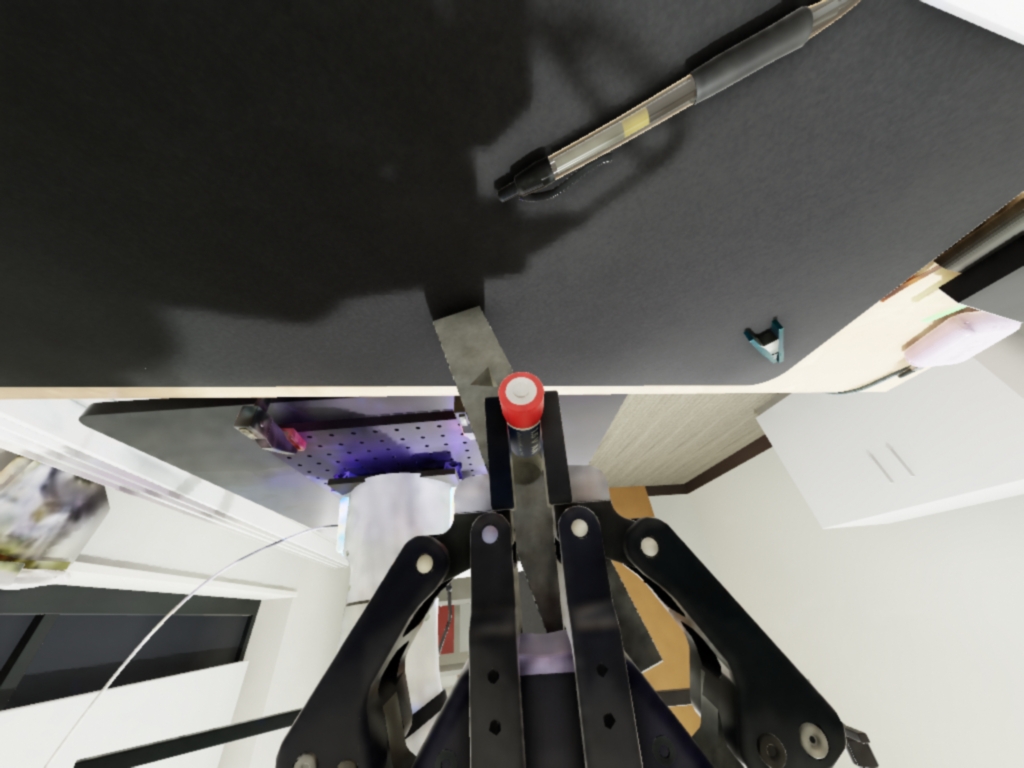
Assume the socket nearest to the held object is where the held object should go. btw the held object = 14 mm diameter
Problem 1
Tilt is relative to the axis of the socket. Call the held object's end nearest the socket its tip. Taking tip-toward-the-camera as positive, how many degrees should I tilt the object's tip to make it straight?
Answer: 6 degrees
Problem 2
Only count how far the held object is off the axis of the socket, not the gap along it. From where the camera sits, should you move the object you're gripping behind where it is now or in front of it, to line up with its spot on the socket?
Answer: In front
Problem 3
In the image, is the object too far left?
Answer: No
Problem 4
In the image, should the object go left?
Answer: Yes
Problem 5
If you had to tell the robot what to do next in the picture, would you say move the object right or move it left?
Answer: I'd say move it left.
